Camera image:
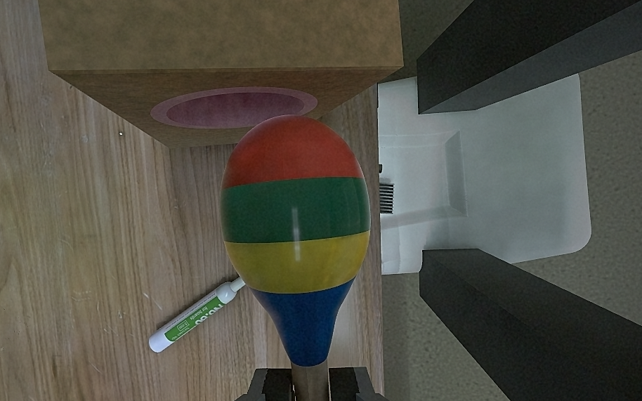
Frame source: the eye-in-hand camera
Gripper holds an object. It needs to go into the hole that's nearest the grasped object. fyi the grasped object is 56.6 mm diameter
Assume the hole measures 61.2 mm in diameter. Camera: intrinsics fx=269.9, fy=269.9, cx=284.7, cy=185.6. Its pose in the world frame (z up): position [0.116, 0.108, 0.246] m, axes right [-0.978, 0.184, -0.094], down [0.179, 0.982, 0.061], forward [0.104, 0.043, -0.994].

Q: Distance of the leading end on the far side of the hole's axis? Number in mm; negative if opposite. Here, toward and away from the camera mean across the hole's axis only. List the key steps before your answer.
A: Leading end at x=285, y=117, hole at x=238, y=113
Gap along the axis ≈ 7.8 mm
Pushed straight in, it lands at x=283, y=98
Its miss has a component of 11.0 px nearer to the camera
Scale that way ≈ 0.59 px/mm
Offset = 11.0 / 0.59 = 18.6 mm
=> -18.6
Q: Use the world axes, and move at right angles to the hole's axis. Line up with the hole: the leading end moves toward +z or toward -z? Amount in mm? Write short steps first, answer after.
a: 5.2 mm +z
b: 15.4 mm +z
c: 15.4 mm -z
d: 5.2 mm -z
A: Move to the right ≈ -19.6 mm, along [-0.98, 0.08, -0.16]
Move further from the camera ≈ 18.7 mm, along [0.16, -0.01, -0.99]
z: -19.6 × -0.16 + 18.7 × -0.99 = -15.4 mm
=> c
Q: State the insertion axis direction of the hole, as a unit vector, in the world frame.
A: [-0.08, -1.00, 0.00]
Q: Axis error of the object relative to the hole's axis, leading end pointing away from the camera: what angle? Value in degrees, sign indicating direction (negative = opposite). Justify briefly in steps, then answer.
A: If it were straight, the object would be seen about 79° from end-on
It's seen about 73° from end-on
Its rear end leans 79 - 73 = 6° nearer to the camera, so its leading end points further from the camera
=> 6
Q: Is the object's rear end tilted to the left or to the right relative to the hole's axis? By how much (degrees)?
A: Left, 1°
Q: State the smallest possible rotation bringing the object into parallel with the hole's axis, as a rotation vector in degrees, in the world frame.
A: [-6, 0, 0]
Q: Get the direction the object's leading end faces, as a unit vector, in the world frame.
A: [-0.08, -0.99, -0.11]
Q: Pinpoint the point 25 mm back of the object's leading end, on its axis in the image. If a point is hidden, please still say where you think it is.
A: x=291, y=180
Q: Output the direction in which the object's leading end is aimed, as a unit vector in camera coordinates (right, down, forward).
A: [-0.10, -0.99, 0.06]
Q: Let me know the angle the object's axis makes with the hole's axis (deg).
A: 6°
